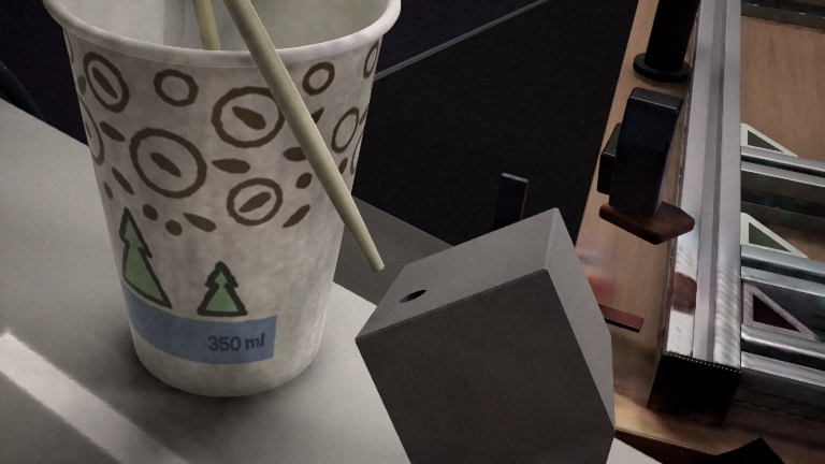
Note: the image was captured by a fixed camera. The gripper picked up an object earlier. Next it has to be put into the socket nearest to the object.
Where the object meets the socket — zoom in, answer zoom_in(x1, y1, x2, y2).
zoom_in(290, 150, 490, 350)
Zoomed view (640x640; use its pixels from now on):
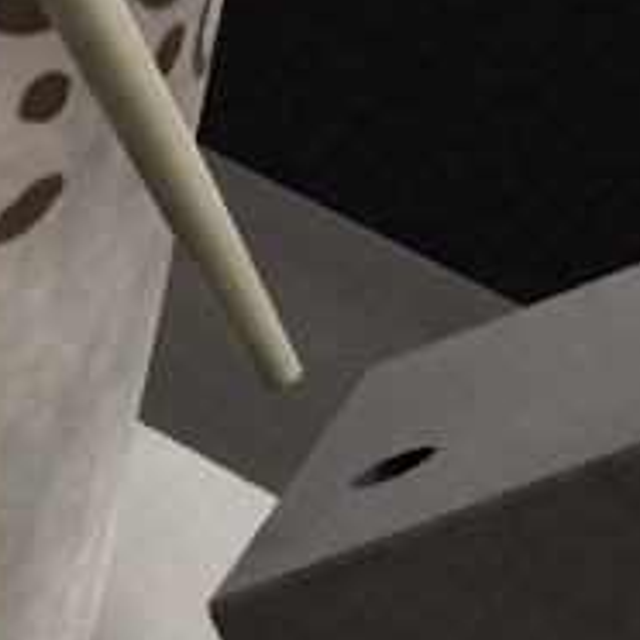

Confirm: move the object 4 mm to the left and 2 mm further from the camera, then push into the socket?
No. That move goes the wrong way. Tilt the object's rear end 4° to the right and 7° nearer to the camera, pivoting on its leading end. Move the object 4 mm to the right and 2 mm further from the camera. Then guide it straight in.
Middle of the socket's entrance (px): (392, 467)
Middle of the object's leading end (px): (286, 385)
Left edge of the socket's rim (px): (348, 487)
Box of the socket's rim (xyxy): [348, 446, 436, 489]
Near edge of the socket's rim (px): (396, 476)
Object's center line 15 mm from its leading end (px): (182, 187)
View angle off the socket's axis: 78°
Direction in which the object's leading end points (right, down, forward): [0.46, 0.89, 0.03]
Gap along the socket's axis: 9 mm
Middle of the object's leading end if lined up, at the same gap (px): (342, 354)
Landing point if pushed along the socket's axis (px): (337, 499)
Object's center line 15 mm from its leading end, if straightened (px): (195, 182)
